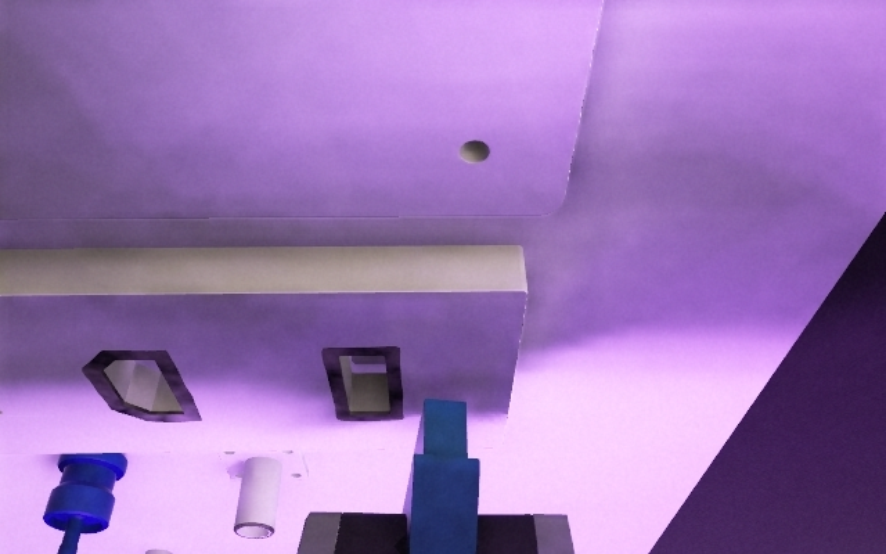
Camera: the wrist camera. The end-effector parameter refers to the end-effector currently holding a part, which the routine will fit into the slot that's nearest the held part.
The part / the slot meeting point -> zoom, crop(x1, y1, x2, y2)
crop(300, 244, 610, 554)
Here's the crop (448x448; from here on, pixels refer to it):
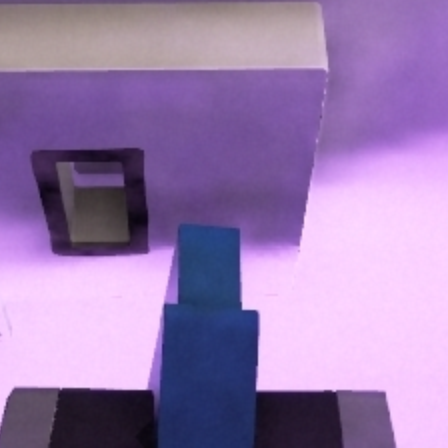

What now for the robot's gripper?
Swing the part's rear end 8 deg away from the viewer, pivoting on its leading end. Twist it 8 deg anticlockwise, as seen from its rear end. Move the part 0.0118 m to the left. Then guide it straight in.

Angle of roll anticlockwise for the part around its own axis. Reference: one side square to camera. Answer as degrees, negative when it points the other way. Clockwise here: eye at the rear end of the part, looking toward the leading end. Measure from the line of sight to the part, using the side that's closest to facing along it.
-7
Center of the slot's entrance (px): [94, 207]
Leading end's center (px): [197, 276]
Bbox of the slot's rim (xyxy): [53, 161, 131, 247]
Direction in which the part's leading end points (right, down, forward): [0.00, -0.69, 0.73]
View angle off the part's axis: 56 deg
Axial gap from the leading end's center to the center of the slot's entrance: 0.0089 m
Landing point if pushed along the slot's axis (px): [196, 206]
